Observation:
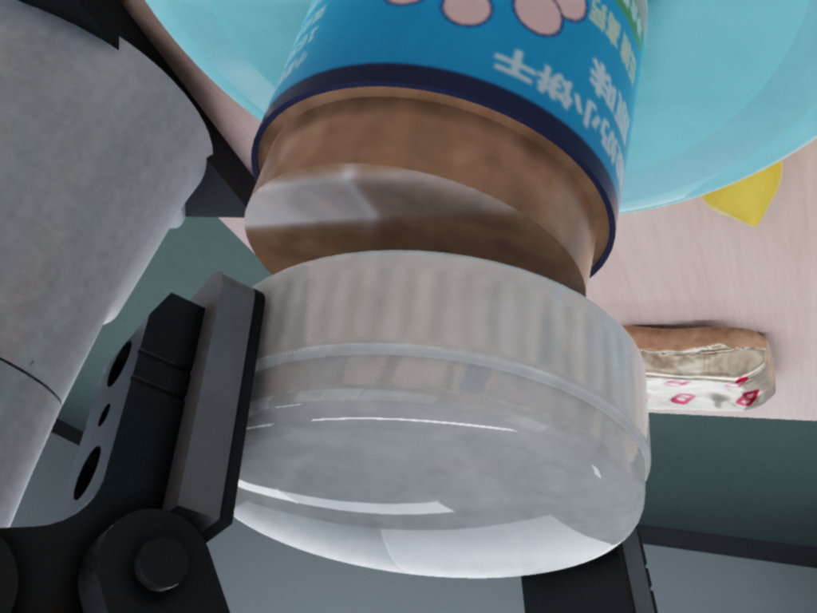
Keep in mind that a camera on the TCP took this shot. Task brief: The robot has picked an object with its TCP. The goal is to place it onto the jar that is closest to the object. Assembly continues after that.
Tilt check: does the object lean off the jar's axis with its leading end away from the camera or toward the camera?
away
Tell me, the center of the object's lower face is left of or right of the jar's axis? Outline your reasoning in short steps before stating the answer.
Leading end at (429, 377), jar at (410, 273)
Gap along the axis ≈ 18.5 mm
Pushed straight on, it lands at (453, 283)
Its miss has a component of 43.3 px right
Scale that way ≈ 5.6 px/mm
Offset = 43.3 / 5.6 = 7.7 mm
Answer: right
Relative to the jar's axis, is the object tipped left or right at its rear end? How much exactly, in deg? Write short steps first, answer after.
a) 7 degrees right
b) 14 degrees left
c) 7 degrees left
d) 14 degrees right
Leading end at (429, 377)
20 mm back along its center line: (416, 491)
If it were straight, that would be at (399, 493)
The difference has a component of 15.0 px right
At about 6.42 px/mm, that's 15.0 / 6.42 = 2.3 mm
Its rear end leans asin(2.3 / 20) = 7° that way, so its leading end points left
Answer: a
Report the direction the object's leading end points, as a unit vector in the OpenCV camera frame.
[0.11, -0.82, 0.56]
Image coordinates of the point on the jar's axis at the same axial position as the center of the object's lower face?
(384, 367)
